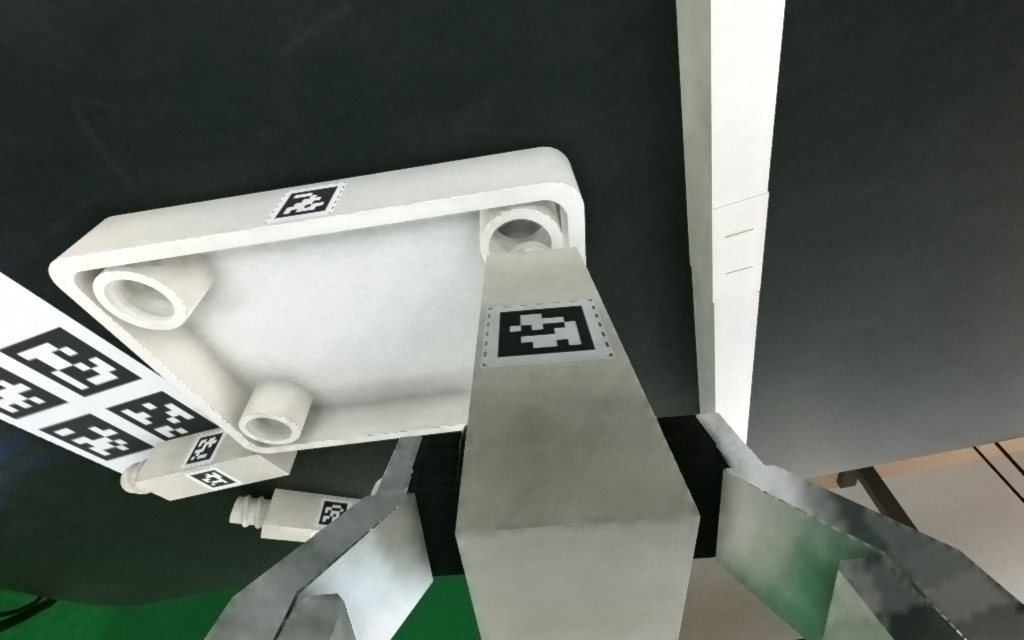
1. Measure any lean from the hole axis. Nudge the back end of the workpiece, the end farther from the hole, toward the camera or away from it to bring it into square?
Away from it

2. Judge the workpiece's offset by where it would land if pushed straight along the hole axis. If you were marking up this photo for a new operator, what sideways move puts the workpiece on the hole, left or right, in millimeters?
Left, 3.2 mm

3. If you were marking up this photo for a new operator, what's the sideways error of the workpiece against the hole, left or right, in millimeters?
Right, 3.2 mm

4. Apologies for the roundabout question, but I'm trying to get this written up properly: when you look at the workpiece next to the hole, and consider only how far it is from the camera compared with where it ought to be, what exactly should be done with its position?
Move it closer to the camera

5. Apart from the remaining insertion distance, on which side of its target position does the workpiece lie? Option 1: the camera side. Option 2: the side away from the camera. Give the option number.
2
